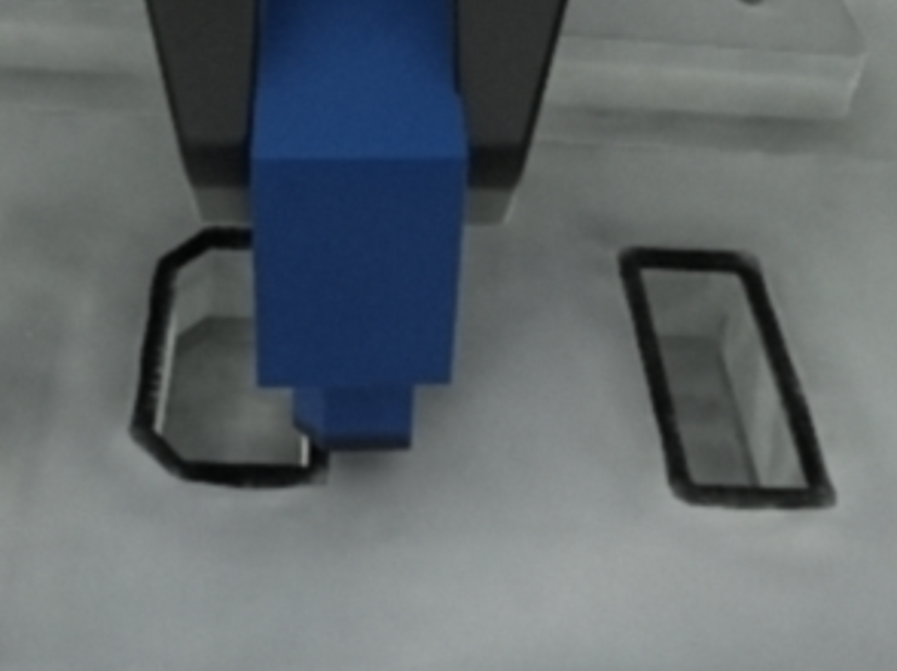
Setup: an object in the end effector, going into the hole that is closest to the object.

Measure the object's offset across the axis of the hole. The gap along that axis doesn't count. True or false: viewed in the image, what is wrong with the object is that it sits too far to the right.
True
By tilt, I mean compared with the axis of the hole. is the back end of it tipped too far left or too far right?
left
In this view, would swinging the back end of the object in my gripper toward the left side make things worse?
Yes
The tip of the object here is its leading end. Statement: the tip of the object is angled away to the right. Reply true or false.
true
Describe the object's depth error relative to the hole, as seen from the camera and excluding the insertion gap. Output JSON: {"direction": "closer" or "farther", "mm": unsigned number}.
{"direction": "closer", "mm": 4.2}
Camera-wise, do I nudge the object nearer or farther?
farther
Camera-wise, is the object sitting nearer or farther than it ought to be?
nearer
